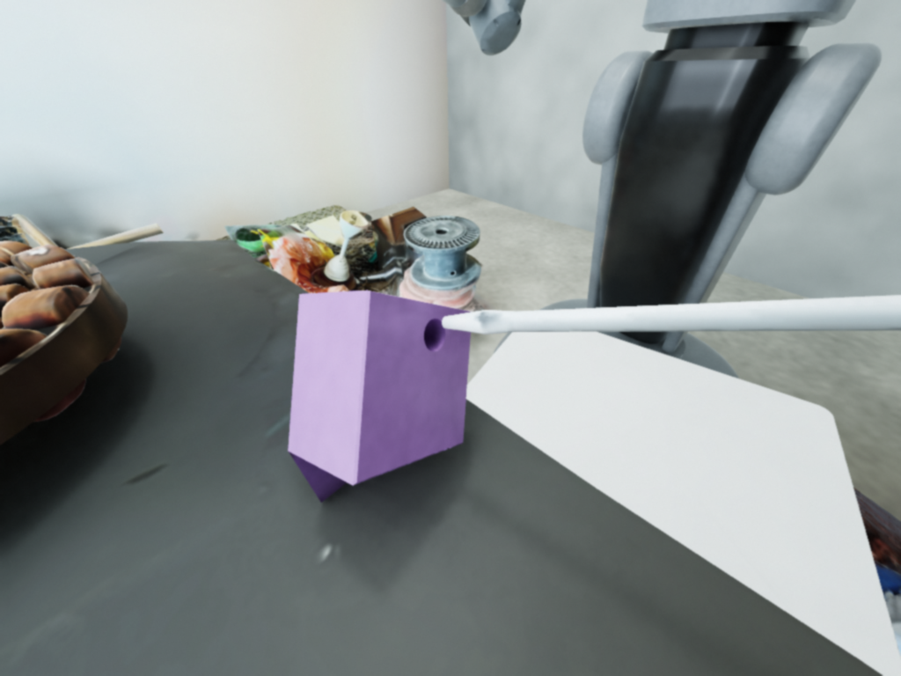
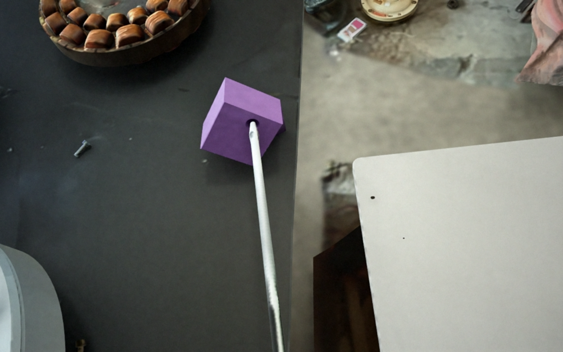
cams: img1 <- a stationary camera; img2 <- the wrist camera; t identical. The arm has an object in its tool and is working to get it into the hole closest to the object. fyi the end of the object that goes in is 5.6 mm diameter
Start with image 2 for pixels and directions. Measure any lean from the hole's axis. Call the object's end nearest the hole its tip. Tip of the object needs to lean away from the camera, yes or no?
No
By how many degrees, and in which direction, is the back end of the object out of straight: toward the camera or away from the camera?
2°, toward the camera
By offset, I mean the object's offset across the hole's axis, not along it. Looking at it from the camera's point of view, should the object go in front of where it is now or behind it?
behind
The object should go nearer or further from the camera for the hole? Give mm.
Further, 3.5 mm.
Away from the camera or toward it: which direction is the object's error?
Toward the camera.
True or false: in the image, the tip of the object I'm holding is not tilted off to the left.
False
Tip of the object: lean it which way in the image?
Right
